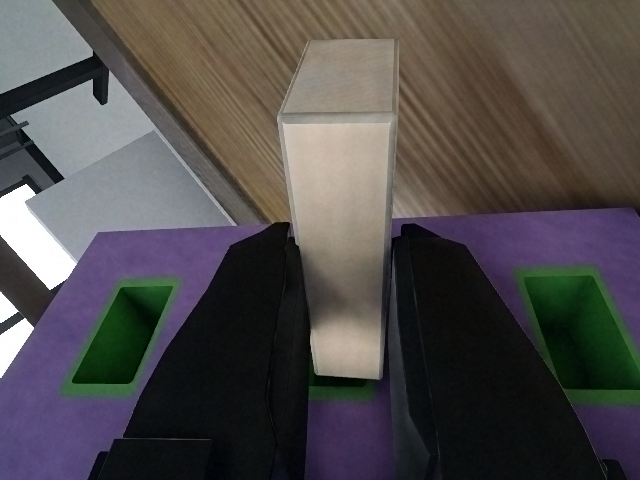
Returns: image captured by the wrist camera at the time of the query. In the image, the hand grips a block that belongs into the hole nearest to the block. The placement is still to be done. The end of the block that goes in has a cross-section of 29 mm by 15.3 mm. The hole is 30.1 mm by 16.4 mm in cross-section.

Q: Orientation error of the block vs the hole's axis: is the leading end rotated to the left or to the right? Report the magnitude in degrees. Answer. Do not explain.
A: left, 3.7 deg

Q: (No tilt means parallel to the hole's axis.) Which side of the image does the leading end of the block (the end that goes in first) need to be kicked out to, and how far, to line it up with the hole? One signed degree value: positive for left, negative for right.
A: -3.7°

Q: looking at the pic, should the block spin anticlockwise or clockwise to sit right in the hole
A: anticlockwise

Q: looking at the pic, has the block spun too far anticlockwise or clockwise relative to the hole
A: clockwise

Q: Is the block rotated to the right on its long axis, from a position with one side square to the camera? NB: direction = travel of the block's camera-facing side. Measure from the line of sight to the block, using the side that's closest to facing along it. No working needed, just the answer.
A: no

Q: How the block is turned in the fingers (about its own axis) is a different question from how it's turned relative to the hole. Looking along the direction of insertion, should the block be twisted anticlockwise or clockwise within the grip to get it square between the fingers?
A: anticlockwise

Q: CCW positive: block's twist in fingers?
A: -4.7°

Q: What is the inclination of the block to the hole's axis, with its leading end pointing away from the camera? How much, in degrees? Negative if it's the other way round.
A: -1.1

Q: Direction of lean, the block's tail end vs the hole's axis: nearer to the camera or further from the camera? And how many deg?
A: further, 1.1 deg

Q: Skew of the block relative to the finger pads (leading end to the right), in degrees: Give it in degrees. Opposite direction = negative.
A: 0.0

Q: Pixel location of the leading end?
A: [352, 324]

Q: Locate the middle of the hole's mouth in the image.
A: [334, 328]

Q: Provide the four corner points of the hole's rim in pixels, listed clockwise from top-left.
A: [307, 282], [368, 280], [368, 386], [294, 386]

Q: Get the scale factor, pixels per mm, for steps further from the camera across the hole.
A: 3.4

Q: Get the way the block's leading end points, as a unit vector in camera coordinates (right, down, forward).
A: [0.07, 0.74, 0.67]

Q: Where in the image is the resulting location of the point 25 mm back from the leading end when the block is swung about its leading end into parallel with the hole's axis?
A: [343, 252]

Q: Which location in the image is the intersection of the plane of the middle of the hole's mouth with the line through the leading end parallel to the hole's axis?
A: [353, 327]
